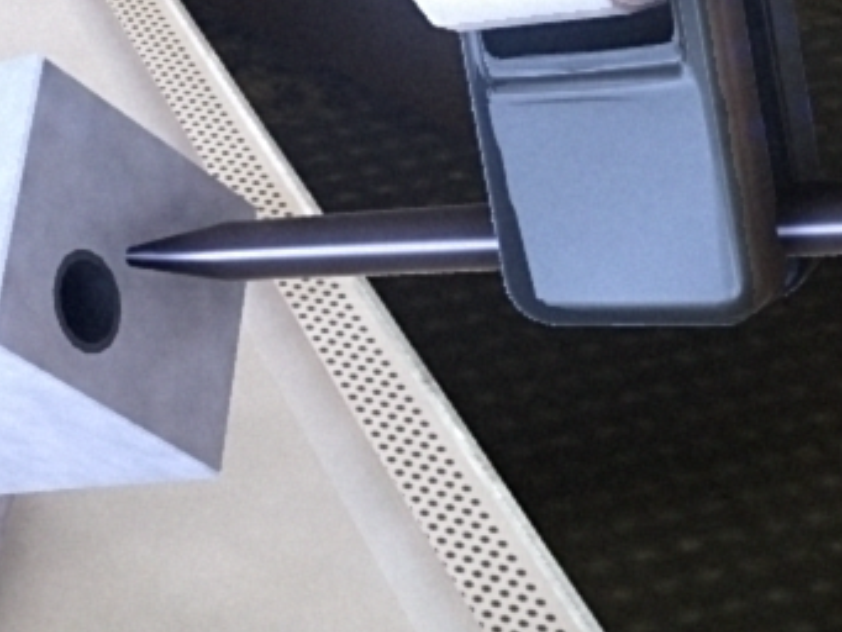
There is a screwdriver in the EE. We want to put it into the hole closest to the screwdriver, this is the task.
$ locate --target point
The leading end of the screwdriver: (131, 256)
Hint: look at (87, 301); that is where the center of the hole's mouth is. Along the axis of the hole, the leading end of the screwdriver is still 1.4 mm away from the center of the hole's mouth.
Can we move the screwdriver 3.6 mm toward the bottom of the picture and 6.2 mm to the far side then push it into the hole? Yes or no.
No. That move goes the wrong way. Swing the screwdriver's tail end 5° toward the top of the picture, pivoting on its leading end. Move the screwdriver 3.6 mm toward the bottom of the picture and 6.2 mm to the near side. Then slide it straight in.
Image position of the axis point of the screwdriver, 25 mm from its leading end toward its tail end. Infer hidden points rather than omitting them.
(348, 245)
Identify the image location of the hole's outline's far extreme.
(114, 296)
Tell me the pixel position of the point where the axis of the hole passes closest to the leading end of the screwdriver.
(98, 299)
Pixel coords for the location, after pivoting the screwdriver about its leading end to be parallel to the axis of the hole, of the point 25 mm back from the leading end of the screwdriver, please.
(347, 221)
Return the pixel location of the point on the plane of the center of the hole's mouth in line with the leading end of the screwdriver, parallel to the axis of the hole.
(120, 258)
